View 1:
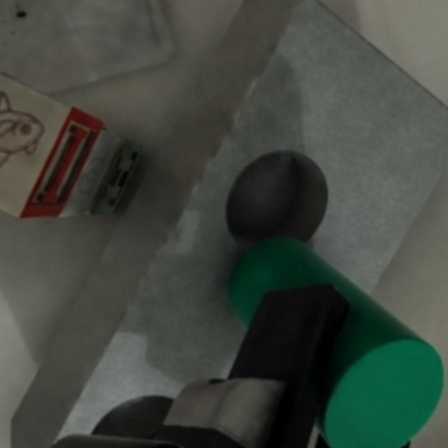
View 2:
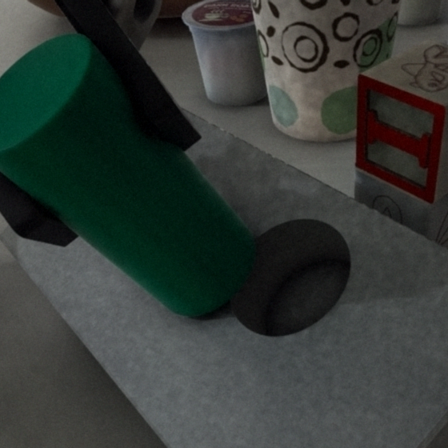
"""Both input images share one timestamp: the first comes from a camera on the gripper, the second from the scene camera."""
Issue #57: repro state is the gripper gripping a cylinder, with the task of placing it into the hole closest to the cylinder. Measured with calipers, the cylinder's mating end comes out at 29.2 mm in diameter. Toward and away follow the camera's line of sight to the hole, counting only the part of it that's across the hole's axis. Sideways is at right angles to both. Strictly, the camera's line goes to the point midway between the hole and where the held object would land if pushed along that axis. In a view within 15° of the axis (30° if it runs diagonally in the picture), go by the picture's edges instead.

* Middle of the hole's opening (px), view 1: (278, 205)
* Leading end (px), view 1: (273, 282)
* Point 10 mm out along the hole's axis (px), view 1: (293, 216)
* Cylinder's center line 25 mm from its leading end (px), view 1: (310, 323)
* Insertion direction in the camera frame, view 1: [-0.42, -0.32, 0.85]
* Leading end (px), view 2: (206, 266)
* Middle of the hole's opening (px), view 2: (287, 275)
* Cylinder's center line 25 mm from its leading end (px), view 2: (145, 206)
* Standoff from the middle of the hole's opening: 1.9 mm
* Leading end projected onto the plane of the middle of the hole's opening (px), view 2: (210, 270)
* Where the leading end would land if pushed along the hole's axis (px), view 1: (271, 279)

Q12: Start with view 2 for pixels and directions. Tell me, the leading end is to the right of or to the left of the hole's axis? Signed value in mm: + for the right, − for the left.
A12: -12.5

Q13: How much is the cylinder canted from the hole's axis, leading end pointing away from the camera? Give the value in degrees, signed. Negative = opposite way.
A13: -1.1

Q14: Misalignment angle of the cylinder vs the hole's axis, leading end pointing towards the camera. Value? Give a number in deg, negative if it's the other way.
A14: 1.1

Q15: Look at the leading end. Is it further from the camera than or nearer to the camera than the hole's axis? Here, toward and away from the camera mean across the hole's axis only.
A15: Further

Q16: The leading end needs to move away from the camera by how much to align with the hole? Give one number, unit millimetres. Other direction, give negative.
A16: -19.2

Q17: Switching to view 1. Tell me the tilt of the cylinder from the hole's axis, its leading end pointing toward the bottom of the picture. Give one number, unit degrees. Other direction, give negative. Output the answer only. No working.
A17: -1.2

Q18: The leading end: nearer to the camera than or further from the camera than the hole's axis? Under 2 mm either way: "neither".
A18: Further

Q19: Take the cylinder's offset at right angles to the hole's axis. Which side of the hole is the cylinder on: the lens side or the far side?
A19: the far side
